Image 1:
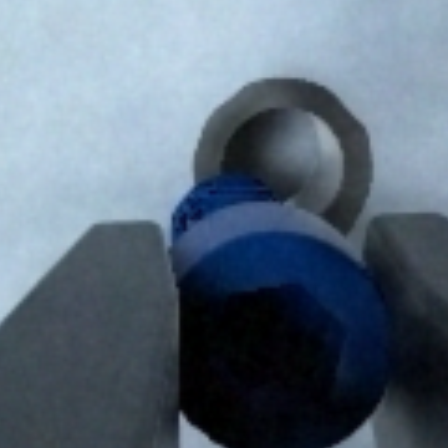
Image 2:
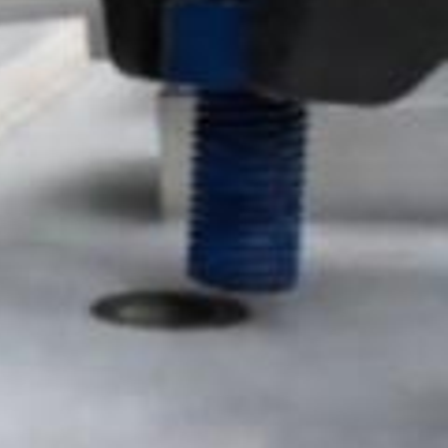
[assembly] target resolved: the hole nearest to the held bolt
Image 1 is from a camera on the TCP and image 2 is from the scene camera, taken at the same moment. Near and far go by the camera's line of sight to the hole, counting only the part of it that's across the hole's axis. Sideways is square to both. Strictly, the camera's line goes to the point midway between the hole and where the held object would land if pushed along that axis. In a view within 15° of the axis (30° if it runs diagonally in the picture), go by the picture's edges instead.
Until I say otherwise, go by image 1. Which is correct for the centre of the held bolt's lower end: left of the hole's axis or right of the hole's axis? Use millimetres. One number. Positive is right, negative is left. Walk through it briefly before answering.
Leading end at (229, 231), hole at (283, 168)
Gap along the axis ≈ 3.9 mm
Pushed straight in, it lands at (222, 221)
Its miss has a component of 60.8 px left
Scale that way ≈ 14.08 px/mm
Offset = 60.8 / 14.08 = 4.3 mm
=> -4.3
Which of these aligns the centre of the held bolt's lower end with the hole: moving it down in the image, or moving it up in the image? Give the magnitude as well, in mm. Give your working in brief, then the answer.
Leading end at (229, 231), hole at (283, 168)
Gap along the axis ≈ 3.9 mm
Pushed straight in, it lands at (222, 221)
Its miss has a component of 52.0 px down in the image
Scale that way ≈ 13.99 px/mm
Offset = 52.0 / 13.99 = 3.7 mm
=> Up, 3.7 mm
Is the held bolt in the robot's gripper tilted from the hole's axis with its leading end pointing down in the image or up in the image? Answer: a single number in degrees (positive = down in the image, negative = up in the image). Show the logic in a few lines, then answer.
Leading end at (229, 231)
20 mm back along its center line: (261, 307)
If it were straight, that would be at (278, 294)
The difference has a component of 12.4 px down in the image
At about 16.91 px/mm, that's 12.4 / 16.91 = 0.7 mm
Its tail end leans asin(0.7 / 20) = 2° that way, so its leading end points up in the image
=> -2
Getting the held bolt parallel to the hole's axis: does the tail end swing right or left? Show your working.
Leading end at (229, 231)
20 mm back along its center line: (261, 307)
If it were straight, that would be at (278, 294)
The difference has a component of 16.3 px left
At about 17.1 px/mm, that's 16.3 / 17.1 = 1.0 mm
Its tail end leans asin(1.0 / 20) = 3° that way, so its leading end points right
=> Right
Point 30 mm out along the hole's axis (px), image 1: (375, 252)
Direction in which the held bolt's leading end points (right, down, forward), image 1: [0.02, -0.12, 0.99]
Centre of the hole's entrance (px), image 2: (168, 309)
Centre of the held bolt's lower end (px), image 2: (240, 280)
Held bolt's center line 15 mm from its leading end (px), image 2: (247, 133)
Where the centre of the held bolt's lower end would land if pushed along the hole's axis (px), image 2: (241, 316)
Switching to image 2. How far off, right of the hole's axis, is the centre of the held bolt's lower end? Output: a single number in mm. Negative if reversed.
5.5
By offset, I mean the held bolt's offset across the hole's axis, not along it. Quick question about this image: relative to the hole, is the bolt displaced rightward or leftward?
It's displaced rightward.
